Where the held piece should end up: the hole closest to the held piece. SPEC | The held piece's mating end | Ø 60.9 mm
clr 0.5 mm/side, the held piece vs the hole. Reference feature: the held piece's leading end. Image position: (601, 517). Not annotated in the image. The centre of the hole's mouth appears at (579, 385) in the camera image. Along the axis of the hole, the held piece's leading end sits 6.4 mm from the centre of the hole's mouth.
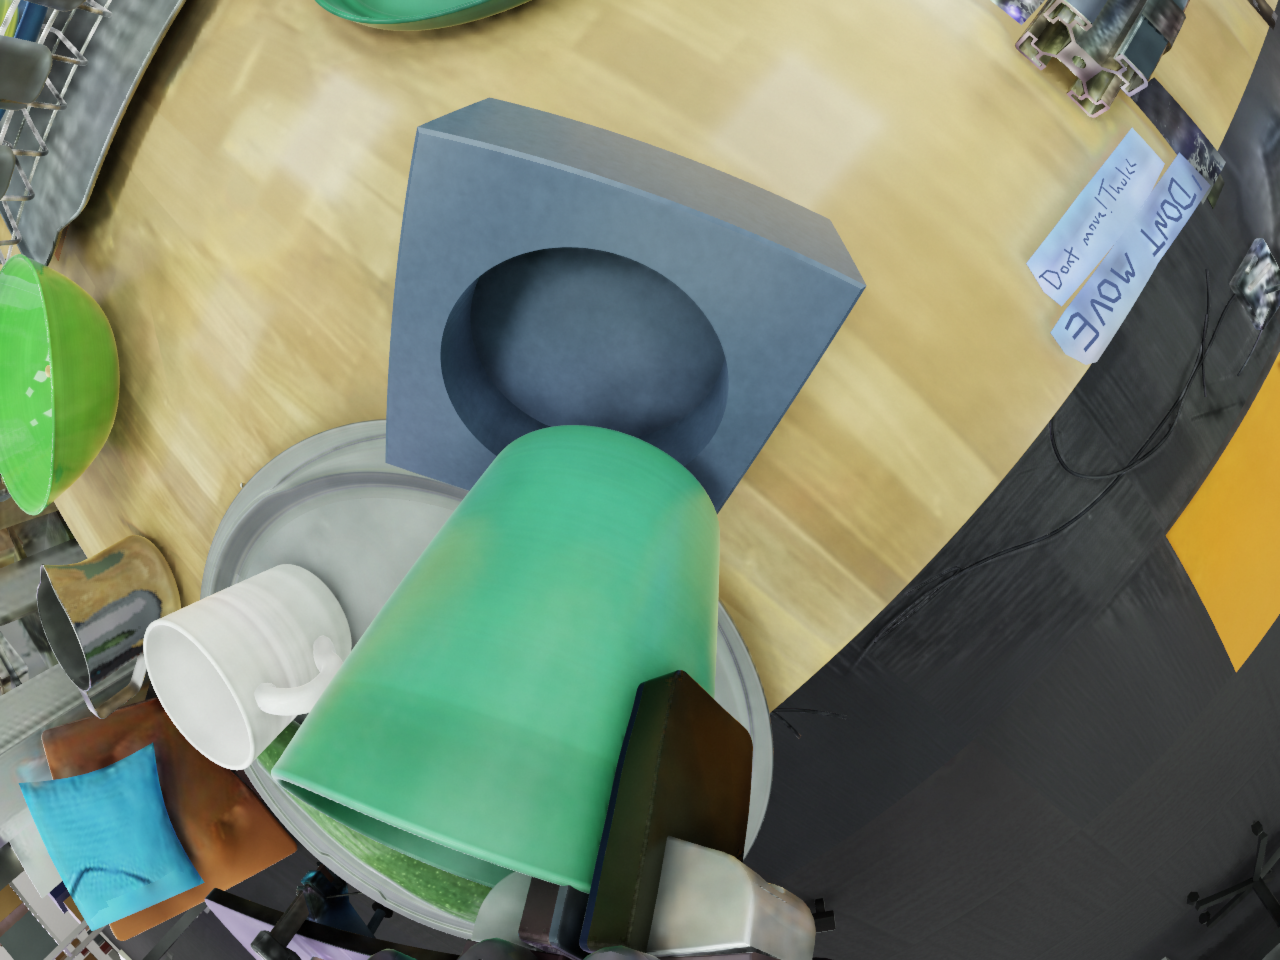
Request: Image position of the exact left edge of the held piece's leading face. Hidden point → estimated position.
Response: (490, 479)

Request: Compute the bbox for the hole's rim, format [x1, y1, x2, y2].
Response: [441, 248, 728, 490]

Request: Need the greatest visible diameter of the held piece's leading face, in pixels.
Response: 236 px

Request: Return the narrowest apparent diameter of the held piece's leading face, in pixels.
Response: 158 px

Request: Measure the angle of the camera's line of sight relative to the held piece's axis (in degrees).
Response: 49°

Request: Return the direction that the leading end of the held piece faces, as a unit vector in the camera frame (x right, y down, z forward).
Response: [0.21, -0.67, 0.71]

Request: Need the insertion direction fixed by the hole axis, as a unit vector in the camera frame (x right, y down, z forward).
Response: [0.11, -0.70, 0.71]

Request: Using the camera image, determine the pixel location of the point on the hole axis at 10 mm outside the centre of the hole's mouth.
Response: (569, 415)

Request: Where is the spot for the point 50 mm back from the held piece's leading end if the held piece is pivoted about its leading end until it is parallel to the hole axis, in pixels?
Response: (562, 712)

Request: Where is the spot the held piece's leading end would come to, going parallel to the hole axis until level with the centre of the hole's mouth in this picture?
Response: (605, 497)

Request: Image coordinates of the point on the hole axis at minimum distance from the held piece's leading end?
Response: (573, 404)

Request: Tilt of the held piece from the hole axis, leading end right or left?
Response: Right

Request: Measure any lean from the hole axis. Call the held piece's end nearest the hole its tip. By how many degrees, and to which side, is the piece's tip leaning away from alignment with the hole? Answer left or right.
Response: 6 degrees, right

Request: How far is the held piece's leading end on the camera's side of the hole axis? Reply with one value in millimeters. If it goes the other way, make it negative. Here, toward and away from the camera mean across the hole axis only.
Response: -31.3

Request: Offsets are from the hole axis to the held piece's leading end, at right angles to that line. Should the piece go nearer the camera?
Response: Yes

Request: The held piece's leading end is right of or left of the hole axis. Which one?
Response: Right
